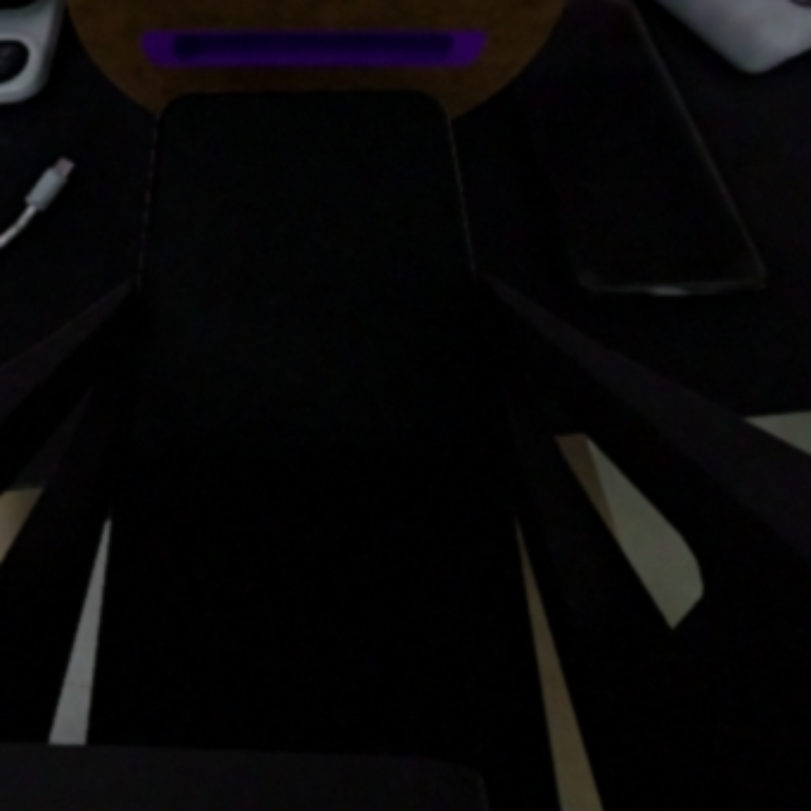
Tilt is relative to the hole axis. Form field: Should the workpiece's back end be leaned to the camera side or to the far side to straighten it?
The back end should be leaned 5° to the camera side.
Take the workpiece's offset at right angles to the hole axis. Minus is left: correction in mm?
3.0 mm
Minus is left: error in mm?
-3.0 mm
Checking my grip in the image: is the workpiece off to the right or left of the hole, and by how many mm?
Left, 3.0 mm
